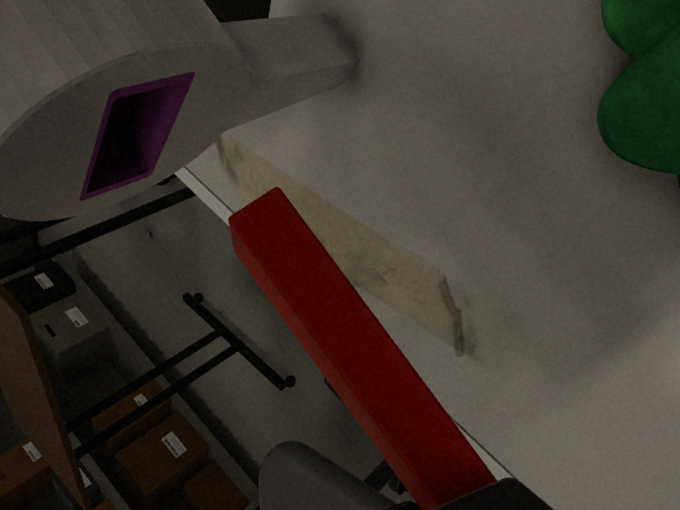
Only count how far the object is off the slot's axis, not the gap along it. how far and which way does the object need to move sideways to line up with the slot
10.1 mm left
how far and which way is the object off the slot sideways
10.1 mm right
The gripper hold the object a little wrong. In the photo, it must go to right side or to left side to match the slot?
Left side
